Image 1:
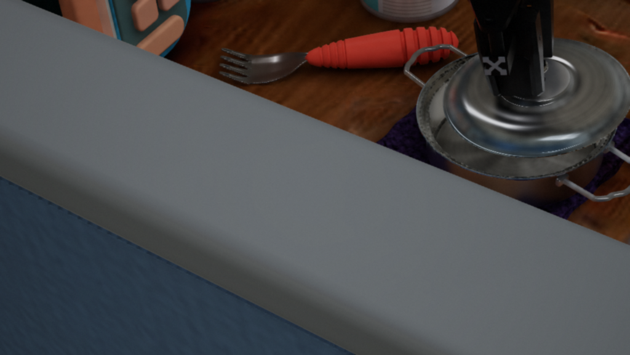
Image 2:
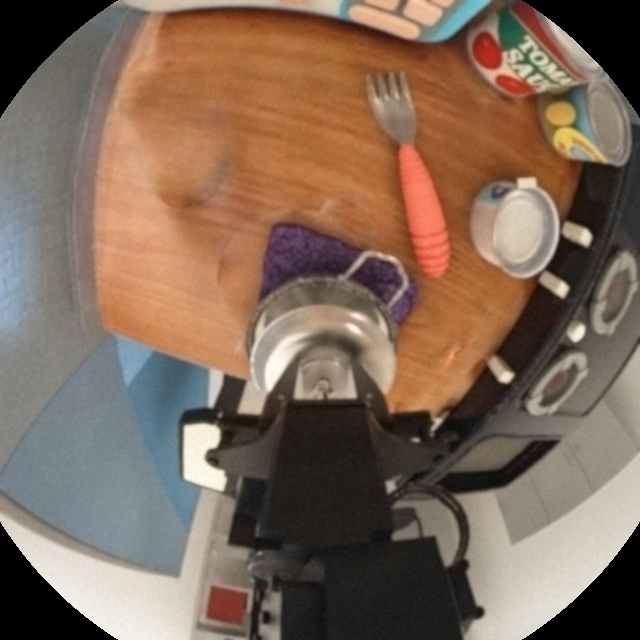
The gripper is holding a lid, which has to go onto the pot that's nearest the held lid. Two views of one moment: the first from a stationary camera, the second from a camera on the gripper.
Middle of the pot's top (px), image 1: [516, 111]
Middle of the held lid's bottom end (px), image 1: [536, 95]
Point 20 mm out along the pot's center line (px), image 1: [518, 81]
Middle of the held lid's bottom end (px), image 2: [322, 373]
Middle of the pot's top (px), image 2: [321, 351]
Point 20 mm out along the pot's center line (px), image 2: [321, 371]
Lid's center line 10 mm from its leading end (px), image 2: [322, 382]
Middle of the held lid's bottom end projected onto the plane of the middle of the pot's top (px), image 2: [322, 362]
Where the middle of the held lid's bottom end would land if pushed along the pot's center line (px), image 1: [535, 112]
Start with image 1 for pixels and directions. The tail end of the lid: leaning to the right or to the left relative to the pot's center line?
Left
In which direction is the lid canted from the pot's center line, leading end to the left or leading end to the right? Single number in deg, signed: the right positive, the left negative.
6
